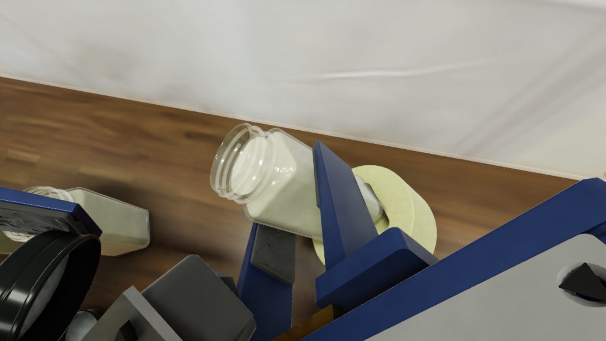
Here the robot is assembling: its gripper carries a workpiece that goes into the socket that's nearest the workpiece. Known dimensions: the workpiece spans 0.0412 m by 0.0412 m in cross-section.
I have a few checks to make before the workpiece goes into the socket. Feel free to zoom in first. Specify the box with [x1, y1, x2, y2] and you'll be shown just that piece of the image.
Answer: [200, 90, 440, 330]
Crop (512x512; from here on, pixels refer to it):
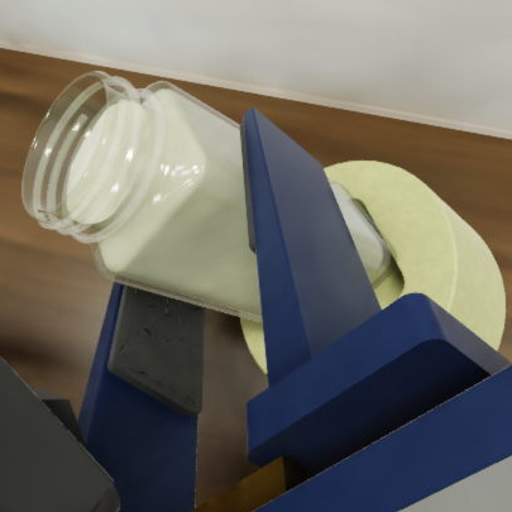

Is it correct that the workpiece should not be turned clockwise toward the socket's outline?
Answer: No

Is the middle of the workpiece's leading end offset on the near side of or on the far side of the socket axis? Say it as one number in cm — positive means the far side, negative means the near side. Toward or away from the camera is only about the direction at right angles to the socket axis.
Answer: 0.0

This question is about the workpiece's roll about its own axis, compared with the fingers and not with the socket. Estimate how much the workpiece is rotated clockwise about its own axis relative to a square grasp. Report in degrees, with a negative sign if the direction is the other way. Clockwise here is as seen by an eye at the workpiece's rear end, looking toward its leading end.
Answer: -7.0

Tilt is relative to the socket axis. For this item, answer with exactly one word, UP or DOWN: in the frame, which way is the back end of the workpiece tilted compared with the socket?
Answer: DOWN

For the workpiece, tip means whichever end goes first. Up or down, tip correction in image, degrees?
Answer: Down 4.3°

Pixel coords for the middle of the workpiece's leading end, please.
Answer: [324, 257]

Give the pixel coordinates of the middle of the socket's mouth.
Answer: [331, 270]

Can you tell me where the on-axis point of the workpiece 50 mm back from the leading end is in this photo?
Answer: [219, 211]

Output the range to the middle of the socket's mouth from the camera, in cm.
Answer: 19.3 cm

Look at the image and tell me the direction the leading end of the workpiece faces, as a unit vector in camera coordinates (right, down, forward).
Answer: [0.70, 0.35, 0.62]

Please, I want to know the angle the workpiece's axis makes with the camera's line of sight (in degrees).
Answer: 38.1°

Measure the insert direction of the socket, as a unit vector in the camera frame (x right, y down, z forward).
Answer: [0.67, 0.42, 0.61]

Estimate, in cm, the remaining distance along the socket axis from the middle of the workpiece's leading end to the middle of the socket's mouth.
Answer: 0.7 cm

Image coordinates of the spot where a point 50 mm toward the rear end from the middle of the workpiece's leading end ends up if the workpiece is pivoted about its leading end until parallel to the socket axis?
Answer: [225, 199]

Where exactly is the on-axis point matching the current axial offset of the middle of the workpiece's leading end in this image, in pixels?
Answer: [320, 264]

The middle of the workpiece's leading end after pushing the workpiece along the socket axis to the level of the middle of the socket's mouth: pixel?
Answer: [335, 264]
